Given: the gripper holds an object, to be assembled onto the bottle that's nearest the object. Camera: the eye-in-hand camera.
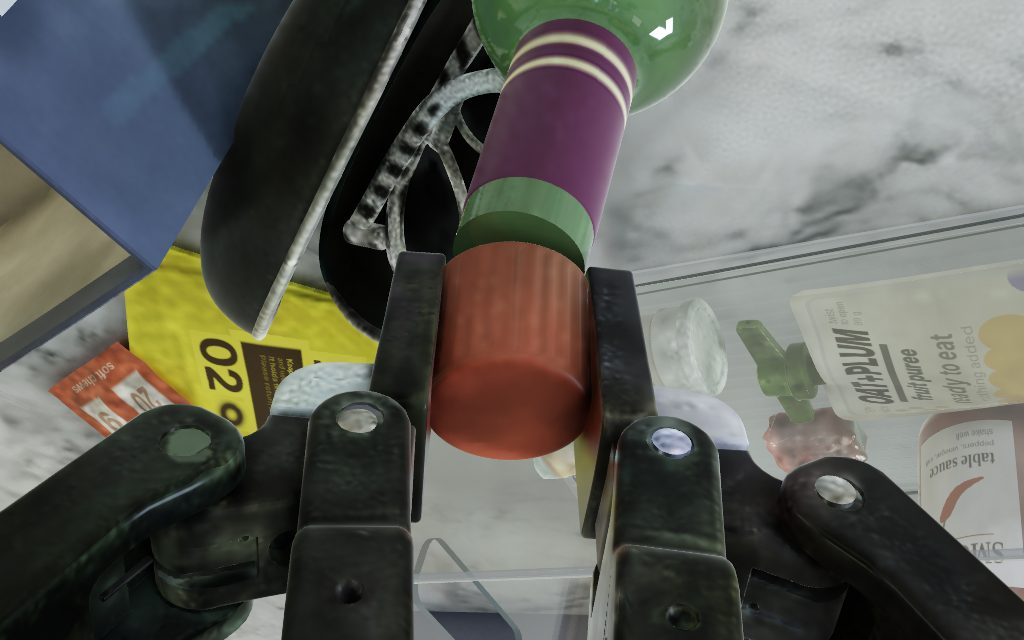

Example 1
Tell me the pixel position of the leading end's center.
(511,298)
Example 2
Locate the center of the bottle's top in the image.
(518,261)
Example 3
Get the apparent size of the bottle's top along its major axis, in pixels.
135 px
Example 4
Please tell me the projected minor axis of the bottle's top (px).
92 px
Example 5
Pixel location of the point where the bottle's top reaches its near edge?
(531,214)
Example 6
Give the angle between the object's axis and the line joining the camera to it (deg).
46.6°
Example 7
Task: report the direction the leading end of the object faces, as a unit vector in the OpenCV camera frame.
[0.03, -0.74, 0.67]
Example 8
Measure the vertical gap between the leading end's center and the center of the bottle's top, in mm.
6.1 mm
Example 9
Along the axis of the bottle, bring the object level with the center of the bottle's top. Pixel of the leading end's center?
(520,269)
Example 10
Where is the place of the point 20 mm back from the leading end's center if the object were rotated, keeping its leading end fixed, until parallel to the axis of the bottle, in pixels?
(481,402)
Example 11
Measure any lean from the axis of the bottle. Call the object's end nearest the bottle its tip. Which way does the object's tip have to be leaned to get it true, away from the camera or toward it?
Toward
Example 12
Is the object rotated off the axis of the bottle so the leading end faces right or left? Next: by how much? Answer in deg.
left, 9.8°
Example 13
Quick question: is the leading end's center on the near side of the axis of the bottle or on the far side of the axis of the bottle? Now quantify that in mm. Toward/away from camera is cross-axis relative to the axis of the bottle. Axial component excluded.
far side, 1.6 mm
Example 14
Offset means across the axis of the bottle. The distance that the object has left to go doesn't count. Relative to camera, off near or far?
Far
